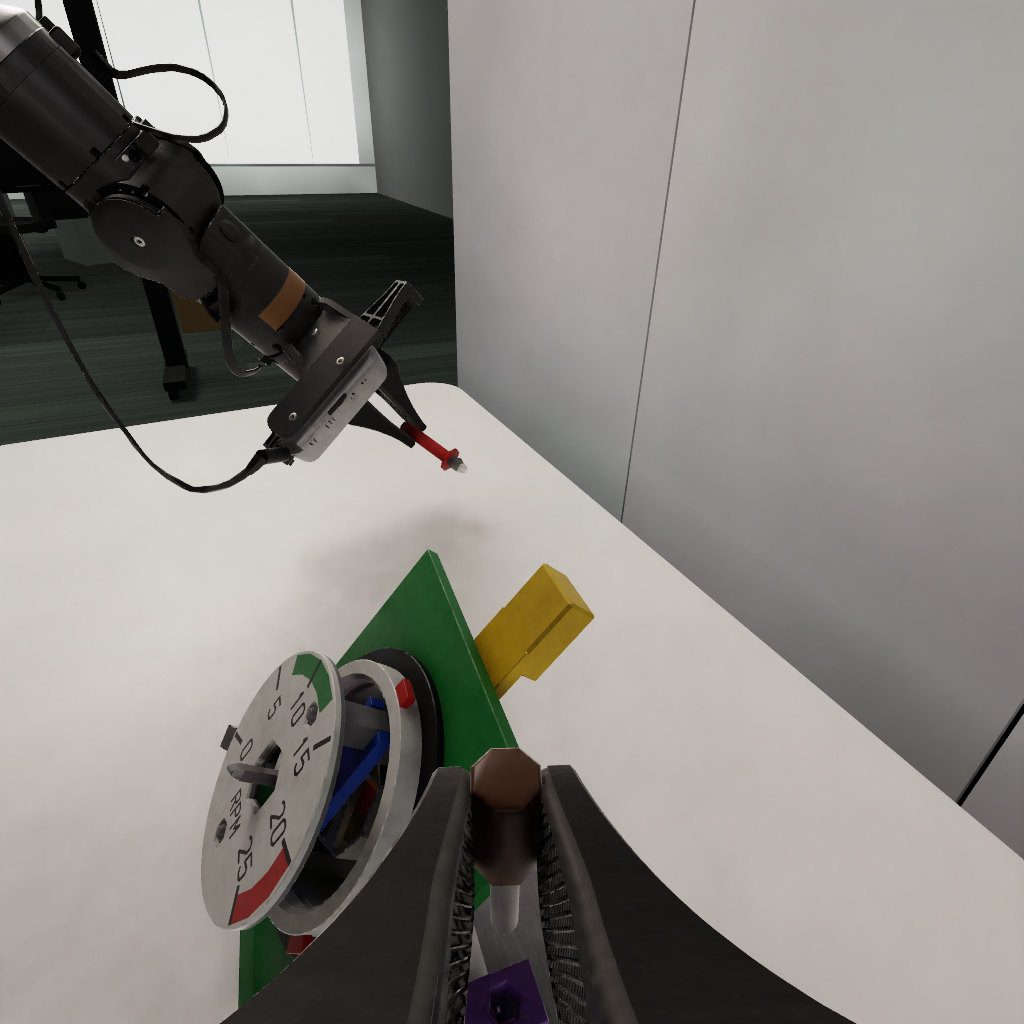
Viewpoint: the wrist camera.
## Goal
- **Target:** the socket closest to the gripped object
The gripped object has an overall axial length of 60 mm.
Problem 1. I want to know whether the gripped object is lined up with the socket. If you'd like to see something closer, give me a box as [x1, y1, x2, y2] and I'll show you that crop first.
[410, 804, 630, 1024]
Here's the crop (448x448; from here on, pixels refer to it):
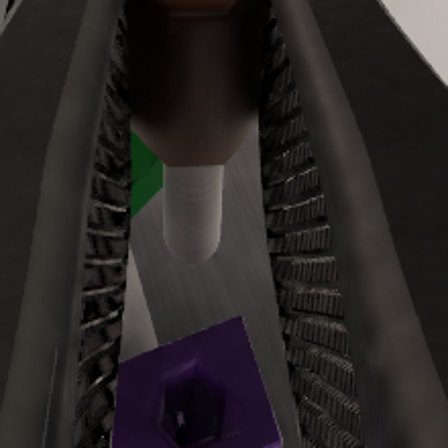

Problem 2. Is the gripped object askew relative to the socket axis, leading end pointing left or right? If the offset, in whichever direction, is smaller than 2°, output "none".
none

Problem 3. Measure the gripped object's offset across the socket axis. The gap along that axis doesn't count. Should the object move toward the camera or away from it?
toward

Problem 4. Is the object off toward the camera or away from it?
away

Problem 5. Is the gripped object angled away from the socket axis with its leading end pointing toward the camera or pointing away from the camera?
away

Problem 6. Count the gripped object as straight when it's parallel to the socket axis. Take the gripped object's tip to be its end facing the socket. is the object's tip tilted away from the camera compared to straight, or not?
yes
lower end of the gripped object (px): (191, 256)
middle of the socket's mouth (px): (187, 405)
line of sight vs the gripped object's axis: 21°
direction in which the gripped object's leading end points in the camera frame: [-0.01, 0.82, 0.58]
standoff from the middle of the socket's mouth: 29.5 mm
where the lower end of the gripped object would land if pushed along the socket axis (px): (189, 377)
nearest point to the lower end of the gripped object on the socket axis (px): (189, 286)
